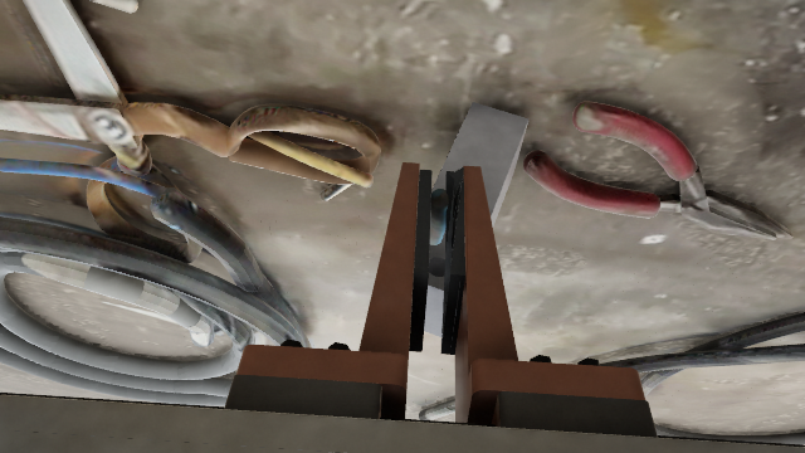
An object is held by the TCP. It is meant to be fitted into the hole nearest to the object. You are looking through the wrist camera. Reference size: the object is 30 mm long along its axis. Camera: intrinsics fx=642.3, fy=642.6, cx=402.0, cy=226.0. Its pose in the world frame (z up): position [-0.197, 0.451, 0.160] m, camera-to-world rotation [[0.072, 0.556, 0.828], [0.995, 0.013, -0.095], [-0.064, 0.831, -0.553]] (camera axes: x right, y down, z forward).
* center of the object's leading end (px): (433, 239)
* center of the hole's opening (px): (438, 267)
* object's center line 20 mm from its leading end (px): (438, 211)
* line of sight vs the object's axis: 21 degrees
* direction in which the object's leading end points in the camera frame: [-0.01, 0.38, 0.93]
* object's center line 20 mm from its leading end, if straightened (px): (439, 197)
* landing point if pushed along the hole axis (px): (432, 249)
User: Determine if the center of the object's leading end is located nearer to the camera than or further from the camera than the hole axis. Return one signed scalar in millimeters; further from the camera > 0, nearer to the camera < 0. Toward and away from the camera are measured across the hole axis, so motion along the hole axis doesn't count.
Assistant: +5.4
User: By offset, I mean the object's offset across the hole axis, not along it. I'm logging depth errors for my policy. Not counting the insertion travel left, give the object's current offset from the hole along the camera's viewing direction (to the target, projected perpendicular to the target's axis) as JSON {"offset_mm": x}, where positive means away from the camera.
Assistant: {"offset_mm": 5.4}
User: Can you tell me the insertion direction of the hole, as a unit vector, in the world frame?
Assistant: [0.99, -0.10, 0.00]
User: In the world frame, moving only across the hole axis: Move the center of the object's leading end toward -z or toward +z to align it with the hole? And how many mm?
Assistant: 5.6 mm +z
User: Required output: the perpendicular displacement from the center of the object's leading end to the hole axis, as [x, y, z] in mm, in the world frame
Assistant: [0.2, 1.9, 5.6]
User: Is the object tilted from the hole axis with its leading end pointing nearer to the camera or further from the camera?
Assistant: further
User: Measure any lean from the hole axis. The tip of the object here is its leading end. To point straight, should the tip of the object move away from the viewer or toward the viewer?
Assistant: toward
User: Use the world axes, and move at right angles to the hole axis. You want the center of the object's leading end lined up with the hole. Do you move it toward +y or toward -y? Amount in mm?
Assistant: 1.9 mm +y
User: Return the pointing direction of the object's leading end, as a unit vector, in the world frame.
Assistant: [0.98, -0.09, -0.20]
